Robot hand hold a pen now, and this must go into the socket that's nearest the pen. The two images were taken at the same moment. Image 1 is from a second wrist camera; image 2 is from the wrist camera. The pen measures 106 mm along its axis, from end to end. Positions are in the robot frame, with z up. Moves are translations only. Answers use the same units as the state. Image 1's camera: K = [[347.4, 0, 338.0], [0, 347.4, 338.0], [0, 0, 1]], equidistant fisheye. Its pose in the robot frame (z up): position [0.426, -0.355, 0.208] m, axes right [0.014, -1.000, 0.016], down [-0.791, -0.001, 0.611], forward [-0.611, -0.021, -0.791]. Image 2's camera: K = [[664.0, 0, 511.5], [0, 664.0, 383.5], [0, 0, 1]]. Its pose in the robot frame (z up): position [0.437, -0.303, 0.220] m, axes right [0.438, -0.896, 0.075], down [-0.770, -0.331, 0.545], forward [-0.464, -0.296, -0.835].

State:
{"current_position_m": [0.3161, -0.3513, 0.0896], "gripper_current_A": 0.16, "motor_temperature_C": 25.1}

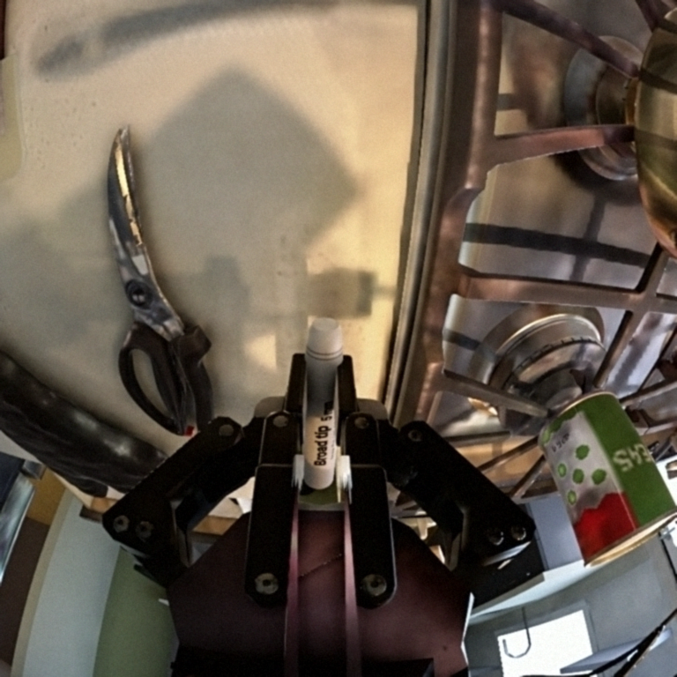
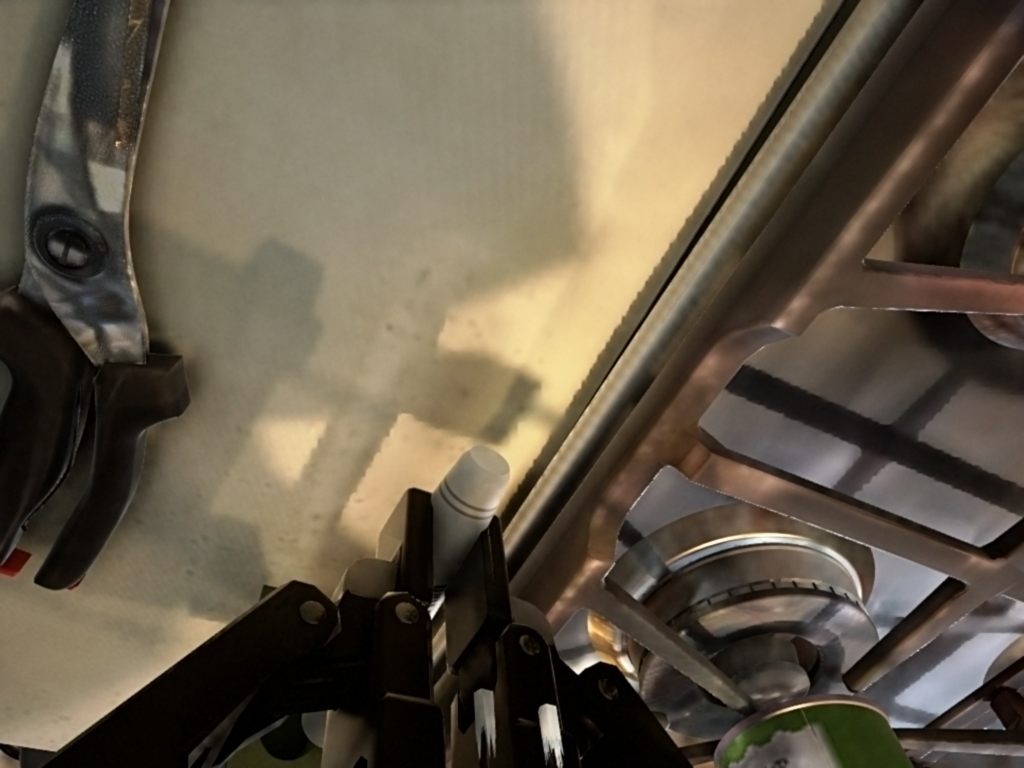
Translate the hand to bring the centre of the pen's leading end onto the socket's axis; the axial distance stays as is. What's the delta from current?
[-0.0006, 0.0099, 0.0016]
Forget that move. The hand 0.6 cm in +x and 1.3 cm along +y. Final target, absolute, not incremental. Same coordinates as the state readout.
[0.3221, -0.3383, 0.0896]
